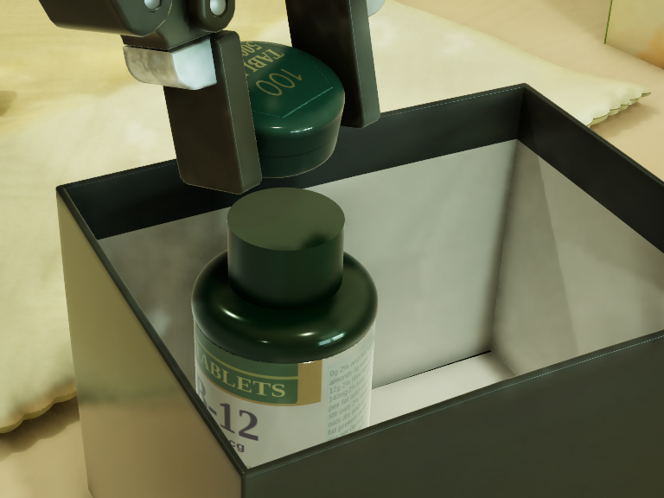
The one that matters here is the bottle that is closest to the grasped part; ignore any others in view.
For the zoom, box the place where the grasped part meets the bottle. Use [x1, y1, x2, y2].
[100, 40, 370, 310]
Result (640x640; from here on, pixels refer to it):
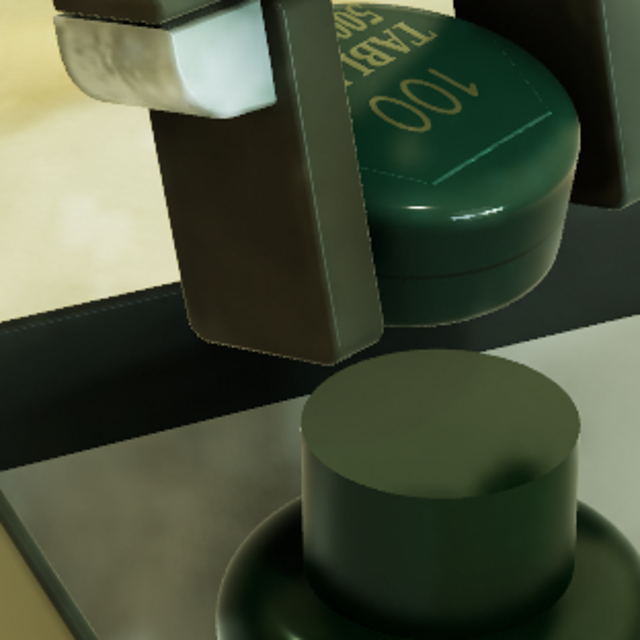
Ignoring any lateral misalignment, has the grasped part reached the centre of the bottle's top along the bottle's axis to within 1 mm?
no
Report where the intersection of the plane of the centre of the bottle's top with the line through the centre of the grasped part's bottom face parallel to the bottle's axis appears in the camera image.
[377, 403]
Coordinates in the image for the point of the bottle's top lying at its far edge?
[439, 348]
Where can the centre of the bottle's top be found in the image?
[440, 421]
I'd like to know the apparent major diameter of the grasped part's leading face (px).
370
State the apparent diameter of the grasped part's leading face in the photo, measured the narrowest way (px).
213
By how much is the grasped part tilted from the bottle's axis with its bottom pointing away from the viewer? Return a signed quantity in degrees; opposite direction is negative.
7
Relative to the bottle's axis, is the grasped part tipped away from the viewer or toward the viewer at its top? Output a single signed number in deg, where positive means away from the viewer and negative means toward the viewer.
-7
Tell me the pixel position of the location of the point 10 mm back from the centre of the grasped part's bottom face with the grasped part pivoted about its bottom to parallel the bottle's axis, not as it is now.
[377, 133]
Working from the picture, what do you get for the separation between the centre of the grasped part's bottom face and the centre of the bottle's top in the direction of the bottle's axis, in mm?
23.4
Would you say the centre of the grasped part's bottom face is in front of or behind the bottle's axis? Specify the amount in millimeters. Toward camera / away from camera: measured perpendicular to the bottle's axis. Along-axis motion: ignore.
3.5 mm behind
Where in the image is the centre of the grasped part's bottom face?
[377, 217]
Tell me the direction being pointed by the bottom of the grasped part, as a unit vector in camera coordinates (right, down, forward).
[-0.15, 0.75, 0.64]
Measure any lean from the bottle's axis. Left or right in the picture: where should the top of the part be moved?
Left
